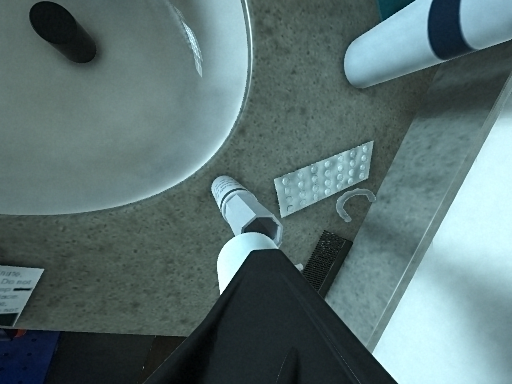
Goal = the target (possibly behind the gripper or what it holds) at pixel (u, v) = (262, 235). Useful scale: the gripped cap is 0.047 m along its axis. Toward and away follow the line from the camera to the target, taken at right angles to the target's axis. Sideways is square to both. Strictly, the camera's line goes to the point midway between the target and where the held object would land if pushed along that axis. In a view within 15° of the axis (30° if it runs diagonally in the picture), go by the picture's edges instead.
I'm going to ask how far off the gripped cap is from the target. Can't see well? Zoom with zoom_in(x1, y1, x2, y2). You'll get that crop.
zoom_in(180, 180, 300, 300)
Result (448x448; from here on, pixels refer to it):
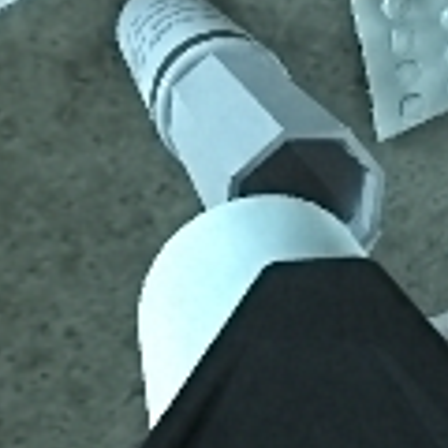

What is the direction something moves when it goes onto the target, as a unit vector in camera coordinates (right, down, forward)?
[-0.32, -0.23, 0.92]

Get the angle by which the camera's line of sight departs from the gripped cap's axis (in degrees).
38

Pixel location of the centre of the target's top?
(307, 208)

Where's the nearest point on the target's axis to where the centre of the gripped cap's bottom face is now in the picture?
(318, 222)

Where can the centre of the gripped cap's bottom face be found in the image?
(252, 290)

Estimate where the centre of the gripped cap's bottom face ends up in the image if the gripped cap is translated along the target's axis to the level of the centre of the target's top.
(243, 273)

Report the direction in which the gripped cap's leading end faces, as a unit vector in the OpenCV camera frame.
[-0.27, -0.28, 0.92]

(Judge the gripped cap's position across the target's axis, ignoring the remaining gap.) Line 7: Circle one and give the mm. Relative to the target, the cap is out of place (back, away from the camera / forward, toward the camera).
Back, away from the camera, 2.9 mm

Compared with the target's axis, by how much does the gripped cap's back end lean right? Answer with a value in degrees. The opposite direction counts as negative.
-4
